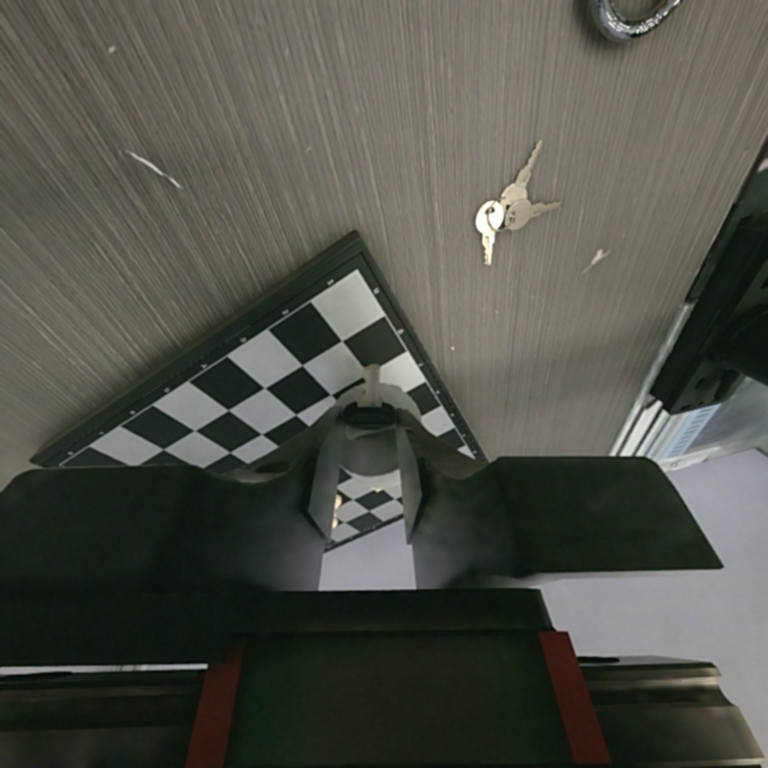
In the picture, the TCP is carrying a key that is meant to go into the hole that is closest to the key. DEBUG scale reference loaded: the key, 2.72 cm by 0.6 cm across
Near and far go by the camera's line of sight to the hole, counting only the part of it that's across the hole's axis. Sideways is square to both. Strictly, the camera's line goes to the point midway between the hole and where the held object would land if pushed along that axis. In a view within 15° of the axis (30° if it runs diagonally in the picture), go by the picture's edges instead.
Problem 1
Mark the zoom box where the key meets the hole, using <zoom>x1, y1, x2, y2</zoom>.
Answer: <zoom>290, 330, 420, 460</zoom>
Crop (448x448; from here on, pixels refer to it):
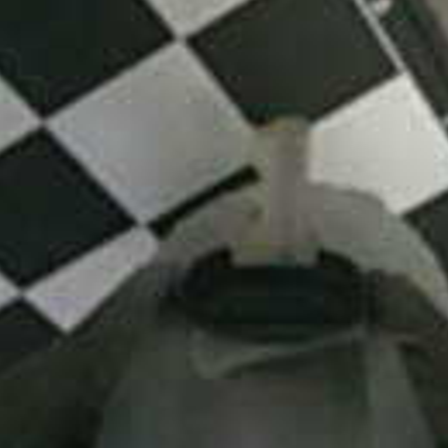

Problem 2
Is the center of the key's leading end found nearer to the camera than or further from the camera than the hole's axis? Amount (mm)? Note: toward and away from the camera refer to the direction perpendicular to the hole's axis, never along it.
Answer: 1 mm further

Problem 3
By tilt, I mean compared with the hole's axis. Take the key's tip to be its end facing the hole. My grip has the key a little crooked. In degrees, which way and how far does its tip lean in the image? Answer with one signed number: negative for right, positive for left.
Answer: 7°

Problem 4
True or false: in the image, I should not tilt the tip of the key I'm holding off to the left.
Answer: True

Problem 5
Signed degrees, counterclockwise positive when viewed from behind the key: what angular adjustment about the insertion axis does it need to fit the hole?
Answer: +11

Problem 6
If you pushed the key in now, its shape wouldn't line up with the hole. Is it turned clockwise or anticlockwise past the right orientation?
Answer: It's turned clockwise past it.
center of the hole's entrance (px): (285, 331)
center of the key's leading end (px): (274, 327)
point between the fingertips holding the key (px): (273, 258)
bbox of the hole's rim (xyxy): [189, 286, 381, 378]
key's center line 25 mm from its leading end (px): (274, 268)
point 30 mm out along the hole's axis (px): (258, 260)
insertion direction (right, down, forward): [0.08, 0.44, 0.89]
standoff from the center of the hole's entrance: 2 mm
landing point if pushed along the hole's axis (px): (275, 331)
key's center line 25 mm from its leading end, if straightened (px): (250, 269)
